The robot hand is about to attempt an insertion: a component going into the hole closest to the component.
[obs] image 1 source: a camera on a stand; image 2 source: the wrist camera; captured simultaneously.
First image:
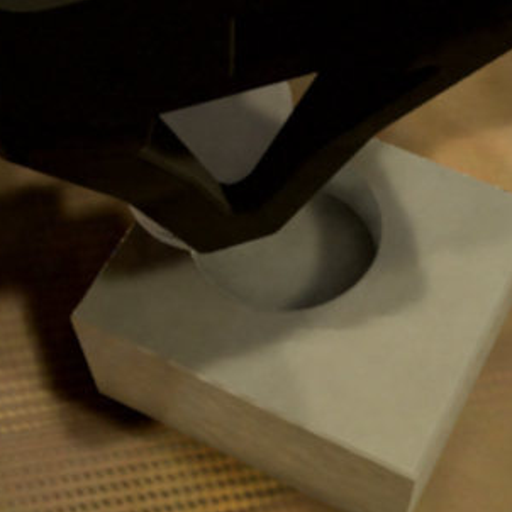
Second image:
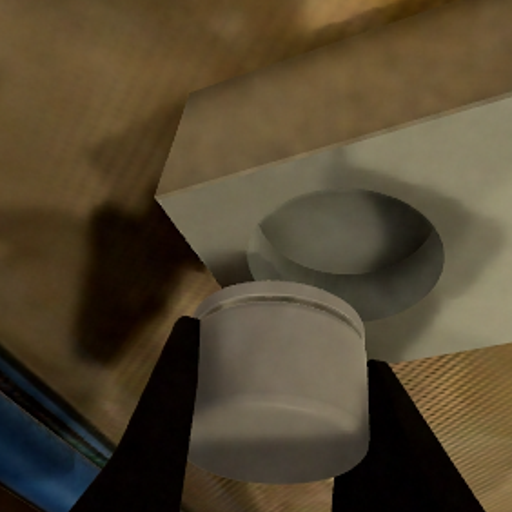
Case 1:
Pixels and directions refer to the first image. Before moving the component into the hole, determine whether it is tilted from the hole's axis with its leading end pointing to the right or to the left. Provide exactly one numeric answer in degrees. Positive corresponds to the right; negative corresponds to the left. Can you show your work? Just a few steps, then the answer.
Leading end at [209, 173]
20 mm back along its center line: [194, 109]
If it were straight, that would be at [200, 101]
The difference has a component of 6.3 px to the left
At about 6.28 px/mm, that's 6.3 / 6.28 = 1.0 mm
Its back end leans asin(1.0 / 20) = 3° that way, so its leading end points to the right
Answer: +3
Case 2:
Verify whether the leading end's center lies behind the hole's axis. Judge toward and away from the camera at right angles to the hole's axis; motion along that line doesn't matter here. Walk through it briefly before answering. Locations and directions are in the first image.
The first image: leading end at [209, 173], hole at [284, 225]
The second image: leading end at [277, 331], hole at [344, 262]
Let g be the gap along the axis, d the offset away from the first image's camera, and s the offset to the right in the first image
s ≈ -12.5 mm
In the first image it looks 9.3 mm out along the axis: 0.53 g + 0.84 d + 0.05 s = 9.3
In the second image it looks 12.4 mm out along the axis: 0.73 g - 0.41 d - 0.54 s = 12.4
Solving: g = 10.6 mm, d = 5.1 mm
Answer: yes
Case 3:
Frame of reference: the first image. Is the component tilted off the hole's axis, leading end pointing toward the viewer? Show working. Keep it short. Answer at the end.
If it were straight, the component would be seen about 35° from end-on
It's seen about 31° from end-on
Its back end leans 35 - 31 = 4° toward the viewer, so its leading end points away from the viewer
Answer: no
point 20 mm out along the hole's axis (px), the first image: [282, 160]
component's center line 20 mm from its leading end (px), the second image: [270, 441]
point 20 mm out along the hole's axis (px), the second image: [343, 355]
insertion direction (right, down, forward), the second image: [0.07, -0.67, 0.74]
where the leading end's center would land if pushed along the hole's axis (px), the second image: [282, 285]
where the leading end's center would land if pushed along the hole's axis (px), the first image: [214, 206]
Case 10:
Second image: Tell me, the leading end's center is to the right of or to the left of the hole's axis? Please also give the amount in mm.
left, 11.2 mm
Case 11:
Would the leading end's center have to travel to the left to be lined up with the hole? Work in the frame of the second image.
no
